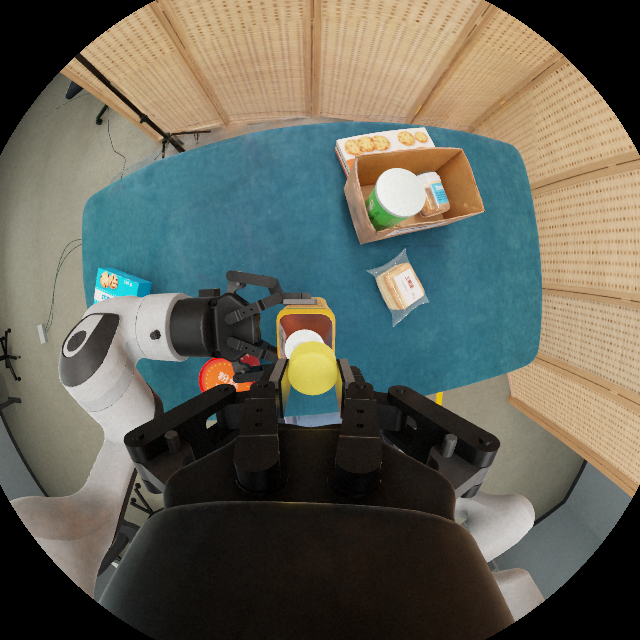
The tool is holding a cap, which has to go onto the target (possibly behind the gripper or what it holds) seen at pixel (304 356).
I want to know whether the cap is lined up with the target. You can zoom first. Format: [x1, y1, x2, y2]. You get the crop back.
[250, 310, 350, 410]
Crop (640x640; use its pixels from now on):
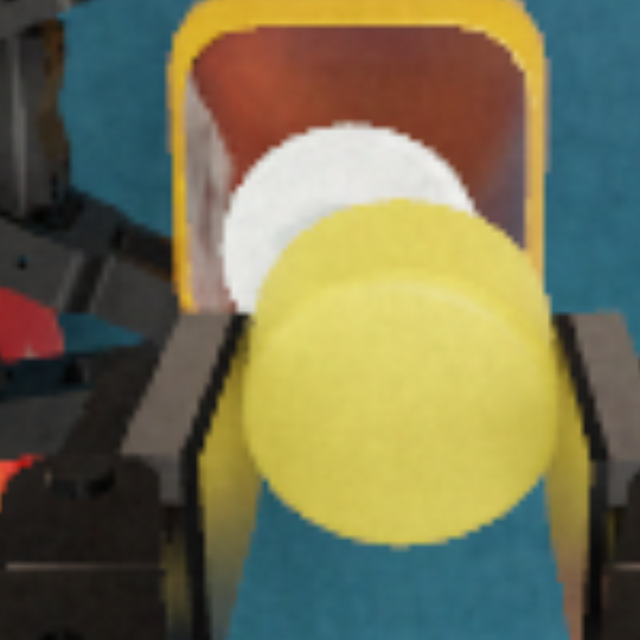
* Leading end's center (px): (401, 334)
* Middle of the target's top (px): (347, 294)
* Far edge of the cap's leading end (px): (393, 459)
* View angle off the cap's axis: 28 degrees
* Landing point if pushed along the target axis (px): (401, 275)
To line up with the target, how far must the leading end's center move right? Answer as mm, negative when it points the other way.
-6
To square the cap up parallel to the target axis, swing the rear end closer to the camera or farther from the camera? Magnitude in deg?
9 degrees closer
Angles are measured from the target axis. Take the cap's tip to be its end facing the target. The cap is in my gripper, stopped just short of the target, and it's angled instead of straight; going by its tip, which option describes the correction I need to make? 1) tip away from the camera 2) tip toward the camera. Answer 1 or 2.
1
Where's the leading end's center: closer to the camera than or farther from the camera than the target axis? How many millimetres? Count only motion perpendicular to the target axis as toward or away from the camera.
3 mm closer
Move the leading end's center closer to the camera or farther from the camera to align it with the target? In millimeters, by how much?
3 mm farther
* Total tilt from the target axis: 9 degrees
